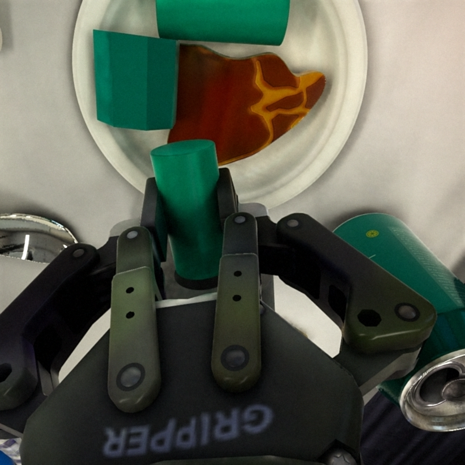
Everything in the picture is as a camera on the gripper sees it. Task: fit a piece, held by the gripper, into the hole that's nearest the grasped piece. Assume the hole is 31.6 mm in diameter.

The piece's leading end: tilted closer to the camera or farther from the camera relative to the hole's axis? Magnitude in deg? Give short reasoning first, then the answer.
If it were straight, the piece would be seen about 56° from end-on
It's seen about 60° from end-on
Its back end leans 60 - 56 = 4° farther from the camera, so its leading end points closer to the camera
Answer: Closer, 4°

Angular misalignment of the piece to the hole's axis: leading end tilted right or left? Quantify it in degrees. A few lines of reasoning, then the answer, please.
Leading end at [203, 264]
50 mm back along its center line: [186, 168]
If it were straight, that would be at [188, 169]
The difference has a component of 2.4 px left
At about 2.28 px/mm, that's 2.4 / 2.28 = 1.1 mm
Its back end leans asin(1.1 / 50) = 1° that way, so its leading end points right
Answer: Right, 1°
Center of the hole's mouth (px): [205, 270]
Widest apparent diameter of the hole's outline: 63 px
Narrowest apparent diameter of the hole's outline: 36 px
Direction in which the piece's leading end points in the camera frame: [0.12, 0.89, 0.43]
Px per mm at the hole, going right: 2.0
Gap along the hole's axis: 3.5 mm
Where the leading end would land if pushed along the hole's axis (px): [204, 270]
